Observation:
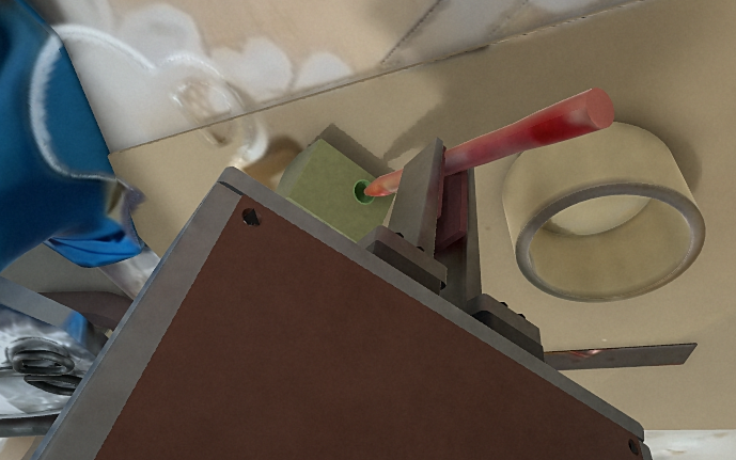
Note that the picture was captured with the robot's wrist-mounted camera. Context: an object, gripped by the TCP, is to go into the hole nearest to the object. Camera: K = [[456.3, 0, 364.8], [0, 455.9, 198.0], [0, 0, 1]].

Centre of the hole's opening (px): [364, 191]
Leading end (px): [367, 191]
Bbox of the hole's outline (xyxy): [354, 181, 374, 203]
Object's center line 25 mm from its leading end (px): [388, 184]
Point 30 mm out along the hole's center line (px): [393, 179]
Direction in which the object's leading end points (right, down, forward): [-0.44, 0.15, 0.89]
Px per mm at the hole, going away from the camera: 1.4
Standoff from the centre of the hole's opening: 0.4 cm
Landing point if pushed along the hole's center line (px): [363, 193]
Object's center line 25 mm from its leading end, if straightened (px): [391, 181]
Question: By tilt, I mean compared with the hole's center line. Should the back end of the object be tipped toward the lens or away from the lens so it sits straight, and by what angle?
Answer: Away from the lens, 5.4°
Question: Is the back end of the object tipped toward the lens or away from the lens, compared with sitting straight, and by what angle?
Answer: Toward the lens, 5.4°
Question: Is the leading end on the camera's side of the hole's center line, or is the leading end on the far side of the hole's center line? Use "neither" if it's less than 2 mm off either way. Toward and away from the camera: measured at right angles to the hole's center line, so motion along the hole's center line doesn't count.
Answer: neither
